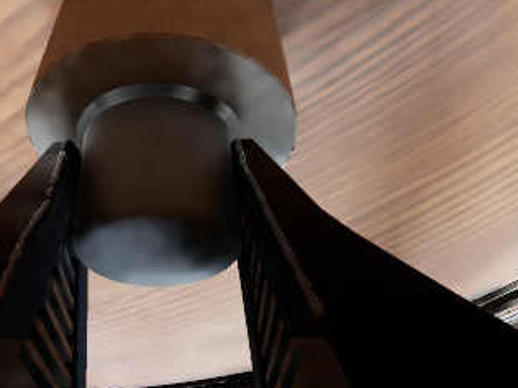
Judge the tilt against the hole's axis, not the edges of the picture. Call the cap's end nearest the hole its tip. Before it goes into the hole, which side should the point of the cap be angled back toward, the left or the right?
It should be angled back toward the right.
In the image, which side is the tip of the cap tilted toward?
Left
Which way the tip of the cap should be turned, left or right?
It should be turned to the right.
